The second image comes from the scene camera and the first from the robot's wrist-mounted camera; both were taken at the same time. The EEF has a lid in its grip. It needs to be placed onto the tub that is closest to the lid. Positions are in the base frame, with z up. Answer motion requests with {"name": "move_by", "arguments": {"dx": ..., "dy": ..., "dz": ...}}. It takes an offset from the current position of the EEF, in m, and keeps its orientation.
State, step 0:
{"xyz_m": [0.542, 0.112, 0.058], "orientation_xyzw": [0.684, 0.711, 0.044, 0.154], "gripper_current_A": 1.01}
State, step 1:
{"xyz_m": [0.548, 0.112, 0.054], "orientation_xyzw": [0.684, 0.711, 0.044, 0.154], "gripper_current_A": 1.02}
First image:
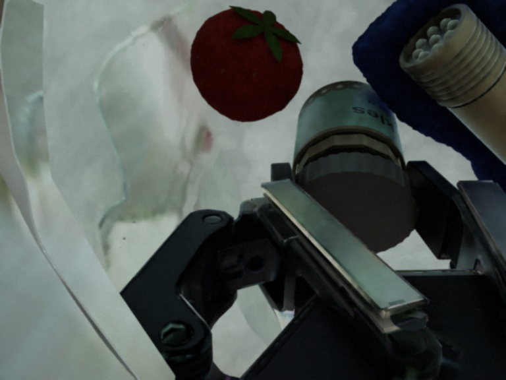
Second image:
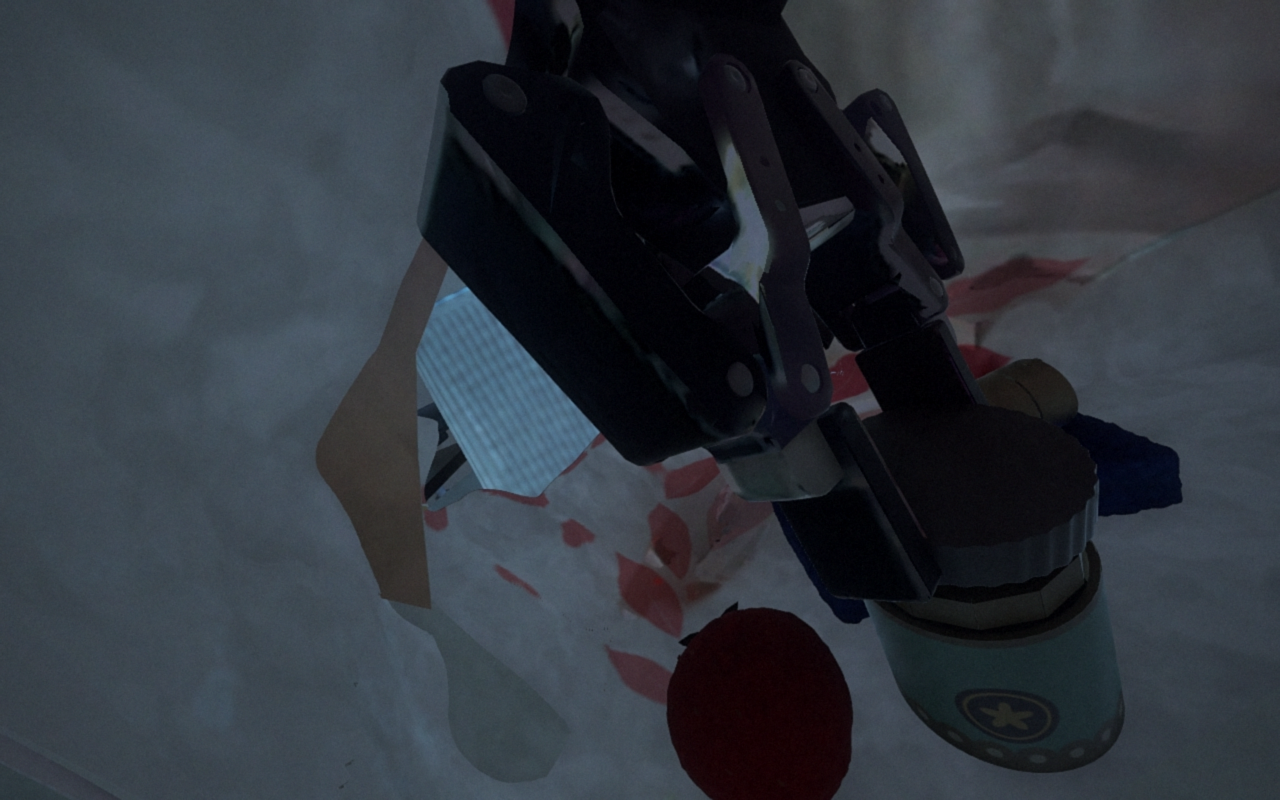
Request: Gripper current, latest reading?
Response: 1.02 A
